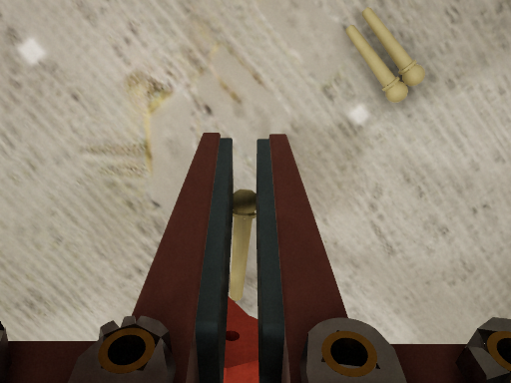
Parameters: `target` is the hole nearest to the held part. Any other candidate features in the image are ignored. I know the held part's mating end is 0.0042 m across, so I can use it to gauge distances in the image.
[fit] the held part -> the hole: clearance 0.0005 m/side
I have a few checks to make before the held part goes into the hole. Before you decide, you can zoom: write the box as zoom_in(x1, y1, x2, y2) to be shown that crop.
zoom_in(110, 143, 350, 383)
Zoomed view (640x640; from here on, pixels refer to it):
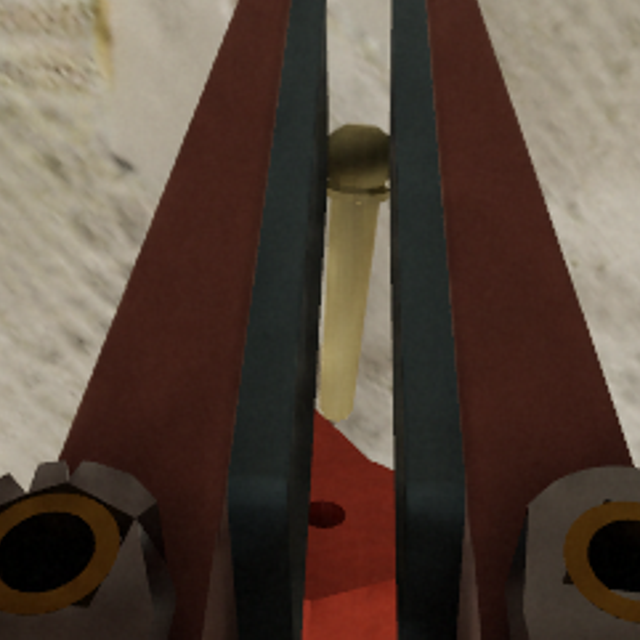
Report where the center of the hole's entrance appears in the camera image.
[322, 514]
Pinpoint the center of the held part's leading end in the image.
[335, 416]
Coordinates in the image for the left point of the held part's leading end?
[317, 414]
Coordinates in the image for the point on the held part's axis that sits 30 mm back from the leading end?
[361, 125]
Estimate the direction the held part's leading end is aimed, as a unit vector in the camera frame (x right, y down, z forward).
[-0.09, 0.98, 0.16]
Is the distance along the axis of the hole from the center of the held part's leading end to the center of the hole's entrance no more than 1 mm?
No
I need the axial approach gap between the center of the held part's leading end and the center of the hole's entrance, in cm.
1.55 cm
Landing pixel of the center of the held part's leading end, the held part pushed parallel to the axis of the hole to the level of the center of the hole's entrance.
[323, 548]
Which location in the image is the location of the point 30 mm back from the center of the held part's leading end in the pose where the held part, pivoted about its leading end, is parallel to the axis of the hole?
[360, 133]
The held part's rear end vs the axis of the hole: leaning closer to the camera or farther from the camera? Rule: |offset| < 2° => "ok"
Farther
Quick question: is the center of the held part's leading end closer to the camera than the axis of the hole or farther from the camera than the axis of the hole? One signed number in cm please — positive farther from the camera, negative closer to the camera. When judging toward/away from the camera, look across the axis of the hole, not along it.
-0.60
